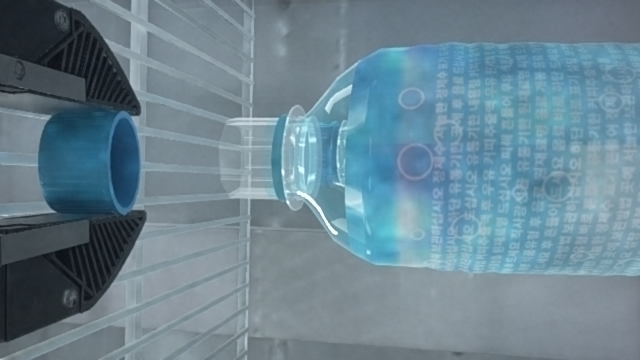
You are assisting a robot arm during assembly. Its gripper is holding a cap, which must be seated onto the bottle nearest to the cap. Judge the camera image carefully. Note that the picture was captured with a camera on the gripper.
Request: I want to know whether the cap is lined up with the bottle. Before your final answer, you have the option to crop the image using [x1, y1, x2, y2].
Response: [0, 0, 320, 320]
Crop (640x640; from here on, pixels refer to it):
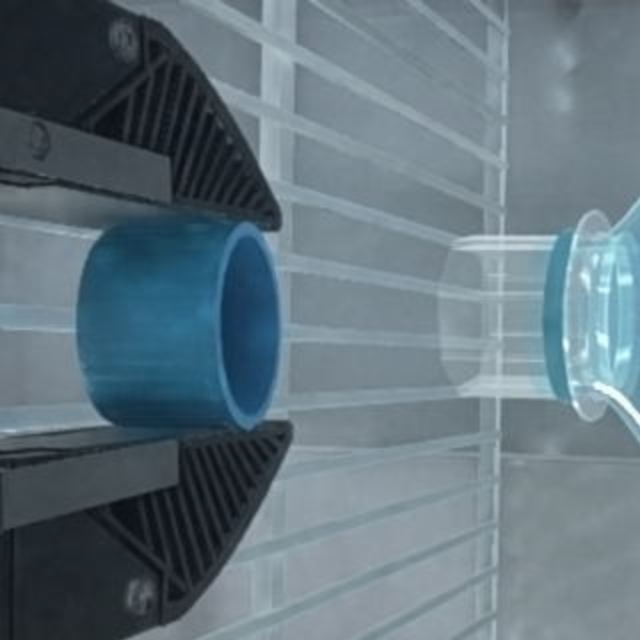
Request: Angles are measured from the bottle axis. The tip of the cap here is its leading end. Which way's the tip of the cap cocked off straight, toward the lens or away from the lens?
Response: Away
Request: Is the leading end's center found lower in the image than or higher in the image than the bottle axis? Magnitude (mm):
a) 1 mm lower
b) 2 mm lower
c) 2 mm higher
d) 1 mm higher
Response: b
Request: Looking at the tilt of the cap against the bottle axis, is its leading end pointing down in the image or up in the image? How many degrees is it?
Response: up, 1°
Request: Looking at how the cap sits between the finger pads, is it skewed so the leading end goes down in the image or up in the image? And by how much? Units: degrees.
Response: 0°
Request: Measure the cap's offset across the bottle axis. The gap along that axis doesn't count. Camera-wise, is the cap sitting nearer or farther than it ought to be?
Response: nearer
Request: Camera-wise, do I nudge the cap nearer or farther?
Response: farther
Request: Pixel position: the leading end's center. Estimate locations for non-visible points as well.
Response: [252, 326]
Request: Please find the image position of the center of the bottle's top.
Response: [466, 314]
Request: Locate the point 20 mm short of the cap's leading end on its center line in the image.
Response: [119, 327]
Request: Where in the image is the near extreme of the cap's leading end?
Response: [216, 325]
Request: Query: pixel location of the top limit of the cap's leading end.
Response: [250, 221]
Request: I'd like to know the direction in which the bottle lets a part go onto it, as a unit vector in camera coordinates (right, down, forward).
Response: [0.98, 0.02, -0.20]
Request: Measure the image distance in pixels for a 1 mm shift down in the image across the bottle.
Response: 6.3
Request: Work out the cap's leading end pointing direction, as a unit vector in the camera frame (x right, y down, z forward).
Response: [1.00, -0.01, 0.03]
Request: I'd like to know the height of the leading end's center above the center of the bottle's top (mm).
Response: 30 mm
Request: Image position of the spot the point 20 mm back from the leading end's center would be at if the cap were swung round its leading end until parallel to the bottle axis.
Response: [134, 324]
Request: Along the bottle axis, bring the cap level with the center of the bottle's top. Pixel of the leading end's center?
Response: [436, 329]
